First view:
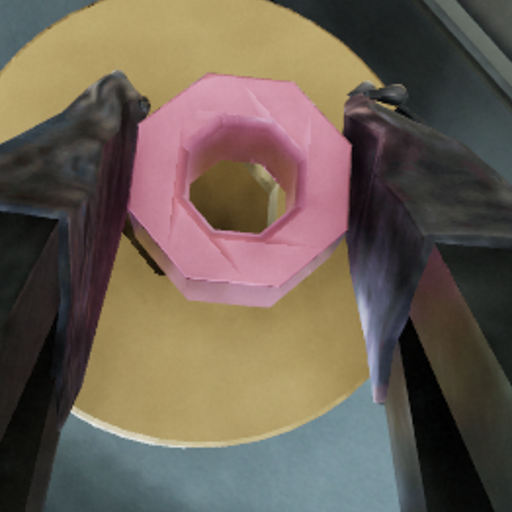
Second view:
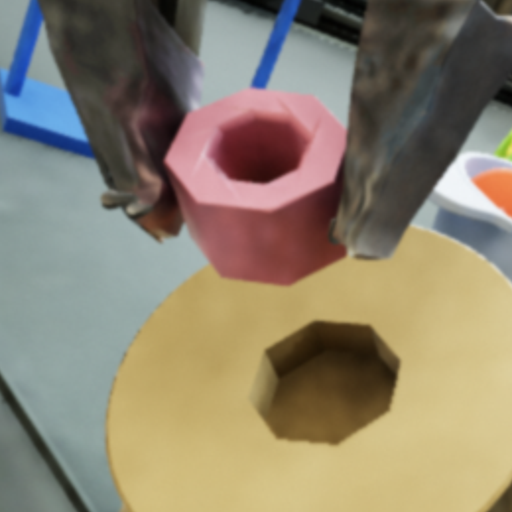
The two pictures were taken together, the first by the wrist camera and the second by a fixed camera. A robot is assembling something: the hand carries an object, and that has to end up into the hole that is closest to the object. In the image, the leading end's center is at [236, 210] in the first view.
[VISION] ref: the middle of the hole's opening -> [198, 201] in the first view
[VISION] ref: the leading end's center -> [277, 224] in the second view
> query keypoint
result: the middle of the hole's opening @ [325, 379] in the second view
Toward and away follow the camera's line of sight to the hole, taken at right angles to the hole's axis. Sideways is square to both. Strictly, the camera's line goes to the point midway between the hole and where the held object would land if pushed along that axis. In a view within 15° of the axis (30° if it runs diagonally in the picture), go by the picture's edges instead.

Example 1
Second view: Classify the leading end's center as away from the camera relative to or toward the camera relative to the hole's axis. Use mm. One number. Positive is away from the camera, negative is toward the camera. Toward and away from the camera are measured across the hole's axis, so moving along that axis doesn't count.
7
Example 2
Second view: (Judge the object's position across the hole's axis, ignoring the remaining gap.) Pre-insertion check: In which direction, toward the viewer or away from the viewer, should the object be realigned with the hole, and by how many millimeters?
Toward the viewer, 7 mm
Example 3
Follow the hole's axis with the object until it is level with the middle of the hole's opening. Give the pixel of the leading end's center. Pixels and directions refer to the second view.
[321, 338]
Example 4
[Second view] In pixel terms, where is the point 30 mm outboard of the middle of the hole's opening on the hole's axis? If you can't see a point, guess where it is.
[267, 238]
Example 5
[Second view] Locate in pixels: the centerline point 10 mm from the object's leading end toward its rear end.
[263, 165]
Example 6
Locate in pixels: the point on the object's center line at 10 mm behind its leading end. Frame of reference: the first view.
[240, 185]
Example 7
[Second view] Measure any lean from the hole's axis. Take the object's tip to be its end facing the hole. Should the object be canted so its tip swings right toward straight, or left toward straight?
Right
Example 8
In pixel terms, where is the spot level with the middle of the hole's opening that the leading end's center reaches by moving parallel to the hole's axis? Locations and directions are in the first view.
[211, 257]
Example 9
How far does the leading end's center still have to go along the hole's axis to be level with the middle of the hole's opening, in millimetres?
24 mm
